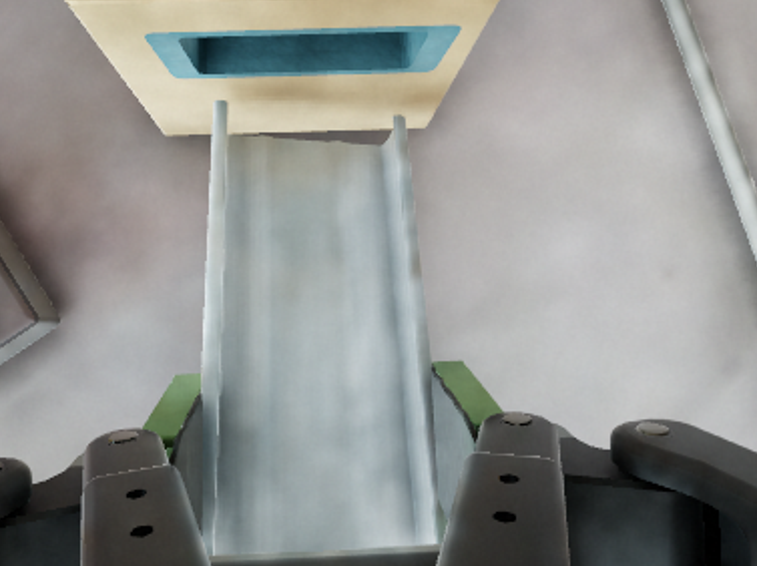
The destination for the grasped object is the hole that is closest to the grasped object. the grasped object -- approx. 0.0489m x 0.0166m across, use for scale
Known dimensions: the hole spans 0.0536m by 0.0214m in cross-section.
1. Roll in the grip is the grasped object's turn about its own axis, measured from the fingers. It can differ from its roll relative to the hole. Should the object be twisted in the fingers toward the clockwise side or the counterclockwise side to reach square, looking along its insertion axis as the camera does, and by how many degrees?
the counterclockwise side, 12 degrees

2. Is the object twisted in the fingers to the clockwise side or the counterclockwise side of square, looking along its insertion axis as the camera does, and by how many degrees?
the clockwise side, 12 degrees

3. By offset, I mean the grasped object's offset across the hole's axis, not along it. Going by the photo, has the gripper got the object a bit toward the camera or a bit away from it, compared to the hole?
A bit away from the camera, 24 mm.

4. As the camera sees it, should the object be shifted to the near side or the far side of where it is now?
the near side

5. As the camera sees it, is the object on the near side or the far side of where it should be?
the far side

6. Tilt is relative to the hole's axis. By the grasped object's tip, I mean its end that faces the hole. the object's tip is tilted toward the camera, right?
no

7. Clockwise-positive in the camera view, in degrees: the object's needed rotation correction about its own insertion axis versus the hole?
-11°

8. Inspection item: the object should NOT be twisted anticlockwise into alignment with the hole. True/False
False
